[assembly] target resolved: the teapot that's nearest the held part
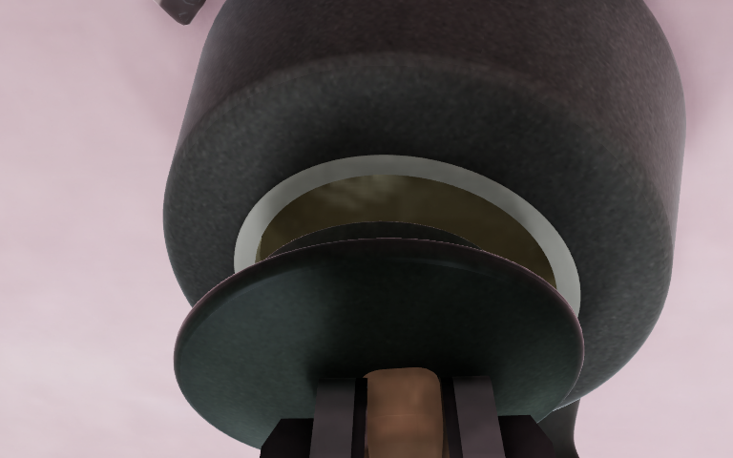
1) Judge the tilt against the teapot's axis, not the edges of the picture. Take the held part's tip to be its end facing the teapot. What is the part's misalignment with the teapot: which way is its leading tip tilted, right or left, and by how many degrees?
Left, 12 degrees

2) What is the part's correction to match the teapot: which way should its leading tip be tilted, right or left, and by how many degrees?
Right, 12 degrees

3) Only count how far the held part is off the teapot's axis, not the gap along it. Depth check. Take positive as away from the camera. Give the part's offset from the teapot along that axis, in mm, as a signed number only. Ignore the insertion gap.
-3.9

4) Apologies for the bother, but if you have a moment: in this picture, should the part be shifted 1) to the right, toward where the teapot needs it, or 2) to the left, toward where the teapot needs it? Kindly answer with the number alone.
1

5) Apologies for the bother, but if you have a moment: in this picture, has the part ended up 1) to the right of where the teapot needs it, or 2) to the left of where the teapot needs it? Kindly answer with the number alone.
2

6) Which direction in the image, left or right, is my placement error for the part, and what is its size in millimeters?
Left, 3.7 mm

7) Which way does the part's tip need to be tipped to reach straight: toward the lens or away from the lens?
Away from the lens, by 7°.

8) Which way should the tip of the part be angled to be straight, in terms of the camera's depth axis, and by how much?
Away from the camera, 7°

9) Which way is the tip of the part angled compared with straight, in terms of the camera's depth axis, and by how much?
Toward the camera, 7°
